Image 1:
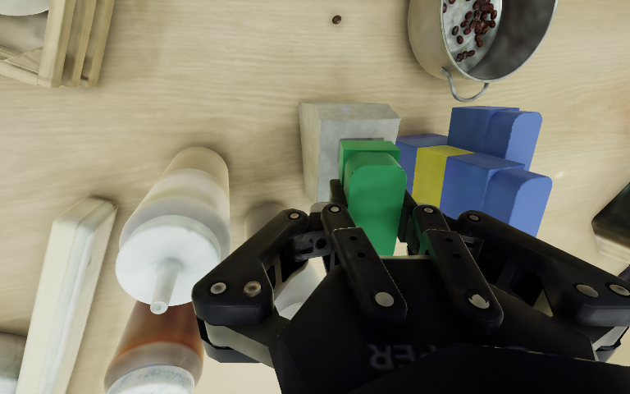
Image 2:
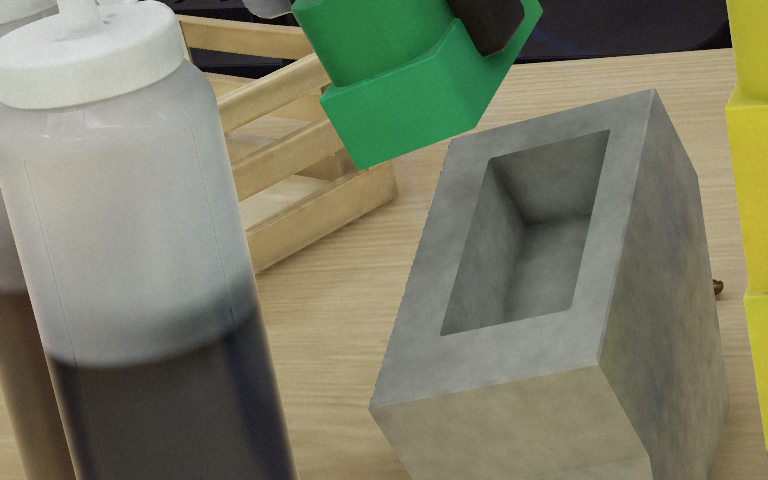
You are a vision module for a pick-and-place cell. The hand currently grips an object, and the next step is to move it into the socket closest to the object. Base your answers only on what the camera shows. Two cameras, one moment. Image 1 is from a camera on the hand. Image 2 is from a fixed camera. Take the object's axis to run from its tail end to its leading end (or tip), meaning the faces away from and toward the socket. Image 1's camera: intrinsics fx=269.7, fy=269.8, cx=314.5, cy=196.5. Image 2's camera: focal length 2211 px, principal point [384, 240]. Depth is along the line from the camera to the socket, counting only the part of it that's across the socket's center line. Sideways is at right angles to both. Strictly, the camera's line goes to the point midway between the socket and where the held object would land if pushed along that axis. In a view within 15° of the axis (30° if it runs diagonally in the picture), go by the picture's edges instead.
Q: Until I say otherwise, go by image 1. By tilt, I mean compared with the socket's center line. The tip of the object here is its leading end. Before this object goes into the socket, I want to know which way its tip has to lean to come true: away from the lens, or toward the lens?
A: Toward the lens
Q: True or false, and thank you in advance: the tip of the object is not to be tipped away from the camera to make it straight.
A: True
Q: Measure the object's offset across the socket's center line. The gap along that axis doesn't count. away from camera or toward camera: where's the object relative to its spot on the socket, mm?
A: toward camera, 15 mm
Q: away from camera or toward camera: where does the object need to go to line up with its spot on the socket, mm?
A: away from camera, 15 mm
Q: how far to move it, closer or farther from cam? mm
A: farther, 15 mm
